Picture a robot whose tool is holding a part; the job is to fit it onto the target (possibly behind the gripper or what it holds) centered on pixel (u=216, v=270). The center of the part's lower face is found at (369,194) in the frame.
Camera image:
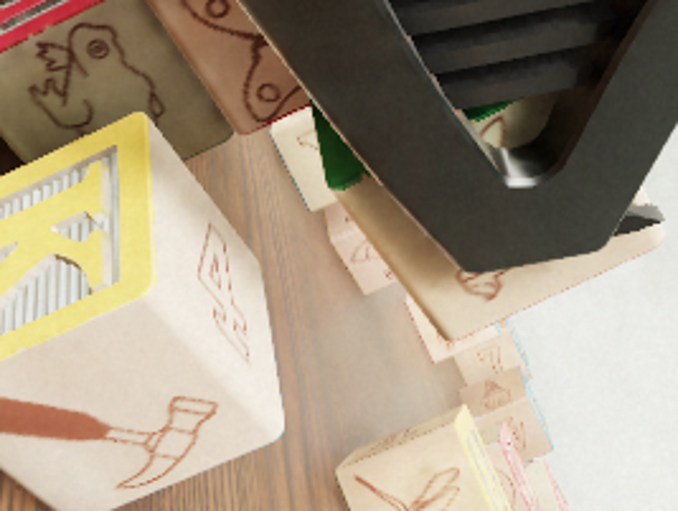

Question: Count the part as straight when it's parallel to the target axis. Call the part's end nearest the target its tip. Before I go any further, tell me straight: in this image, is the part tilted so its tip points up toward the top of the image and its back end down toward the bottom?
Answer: No
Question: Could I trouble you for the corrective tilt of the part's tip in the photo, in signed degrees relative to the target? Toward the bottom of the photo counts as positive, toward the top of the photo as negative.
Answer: -2.6°
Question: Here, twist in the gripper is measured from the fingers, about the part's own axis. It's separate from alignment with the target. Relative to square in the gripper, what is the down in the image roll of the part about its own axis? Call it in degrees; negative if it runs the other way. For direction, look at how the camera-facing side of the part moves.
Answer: -0.7
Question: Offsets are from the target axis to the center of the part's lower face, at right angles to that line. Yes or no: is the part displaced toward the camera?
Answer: No
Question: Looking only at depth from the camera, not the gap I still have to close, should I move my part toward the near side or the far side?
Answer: Toward the near side.
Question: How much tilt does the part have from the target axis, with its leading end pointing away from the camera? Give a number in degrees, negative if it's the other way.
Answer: 3.2
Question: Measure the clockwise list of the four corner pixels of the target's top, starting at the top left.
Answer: (145,105), (260,258), (288,437), (155,286)
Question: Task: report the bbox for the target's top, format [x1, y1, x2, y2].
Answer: [145, 105, 288, 437]
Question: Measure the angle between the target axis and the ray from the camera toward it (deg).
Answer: 73.3°
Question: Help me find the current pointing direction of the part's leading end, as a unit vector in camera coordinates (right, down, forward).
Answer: [-0.87, 0.44, 0.21]
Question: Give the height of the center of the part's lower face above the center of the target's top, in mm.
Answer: 19 mm
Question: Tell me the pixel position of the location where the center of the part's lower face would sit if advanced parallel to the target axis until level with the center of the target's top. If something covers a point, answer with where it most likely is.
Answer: (235,254)
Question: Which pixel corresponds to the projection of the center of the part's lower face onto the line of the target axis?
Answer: (360,205)
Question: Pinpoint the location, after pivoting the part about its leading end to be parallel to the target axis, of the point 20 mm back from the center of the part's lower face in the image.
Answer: (519,127)
